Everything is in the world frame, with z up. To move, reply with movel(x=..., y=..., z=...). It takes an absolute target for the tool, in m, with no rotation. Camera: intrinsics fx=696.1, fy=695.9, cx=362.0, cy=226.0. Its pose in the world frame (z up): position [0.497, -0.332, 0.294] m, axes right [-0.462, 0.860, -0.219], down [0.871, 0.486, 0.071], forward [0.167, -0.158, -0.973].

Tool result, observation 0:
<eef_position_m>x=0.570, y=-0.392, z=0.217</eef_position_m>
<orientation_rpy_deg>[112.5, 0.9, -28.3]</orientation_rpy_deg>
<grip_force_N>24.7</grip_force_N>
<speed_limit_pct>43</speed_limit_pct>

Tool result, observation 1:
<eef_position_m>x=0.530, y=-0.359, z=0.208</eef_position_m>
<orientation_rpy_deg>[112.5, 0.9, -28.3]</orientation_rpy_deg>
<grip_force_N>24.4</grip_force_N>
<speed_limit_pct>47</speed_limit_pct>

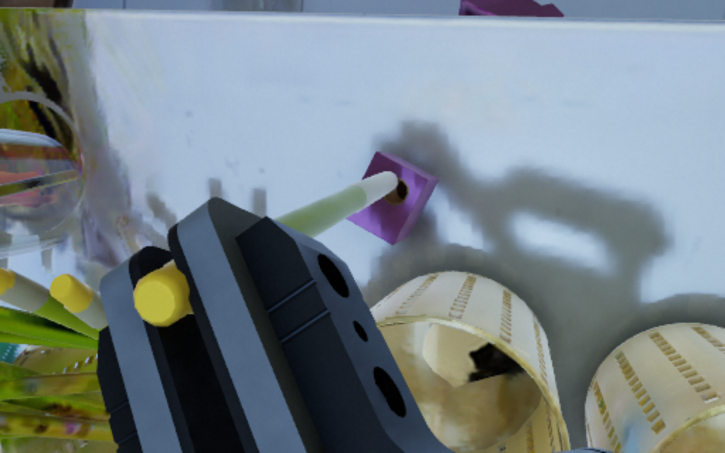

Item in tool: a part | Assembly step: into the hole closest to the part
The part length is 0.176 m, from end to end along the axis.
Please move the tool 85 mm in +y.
movel(x=0.530, y=-0.274, z=0.208)

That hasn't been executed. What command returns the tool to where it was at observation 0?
movel(x=0.570, y=-0.392, z=0.217)

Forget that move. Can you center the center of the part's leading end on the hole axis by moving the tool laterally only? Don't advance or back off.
movel(x=0.533, y=-0.356, z=0.208)

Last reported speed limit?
47%
